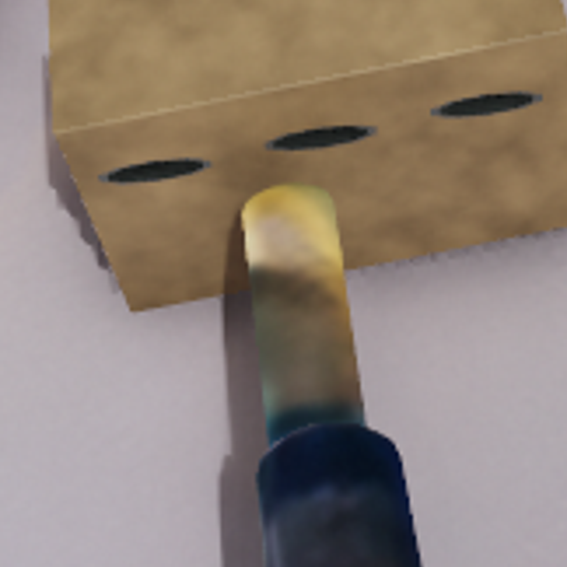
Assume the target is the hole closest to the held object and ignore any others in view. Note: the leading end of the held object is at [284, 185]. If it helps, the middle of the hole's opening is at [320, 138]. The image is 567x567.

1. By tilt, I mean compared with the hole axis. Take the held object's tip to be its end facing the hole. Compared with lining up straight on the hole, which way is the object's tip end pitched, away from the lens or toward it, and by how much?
Away from the lens, 9°
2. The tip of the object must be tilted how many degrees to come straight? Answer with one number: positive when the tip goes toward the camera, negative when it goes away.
+9°
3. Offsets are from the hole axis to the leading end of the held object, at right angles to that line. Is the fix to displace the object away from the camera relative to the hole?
No
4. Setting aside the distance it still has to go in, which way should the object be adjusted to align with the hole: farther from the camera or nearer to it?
Nearer
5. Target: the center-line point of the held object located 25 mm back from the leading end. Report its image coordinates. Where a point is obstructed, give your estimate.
[301, 310]
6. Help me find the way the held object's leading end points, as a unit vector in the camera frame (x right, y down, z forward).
[-0.13, -0.63, 0.76]
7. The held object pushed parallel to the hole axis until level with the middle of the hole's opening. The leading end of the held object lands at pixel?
[280, 153]
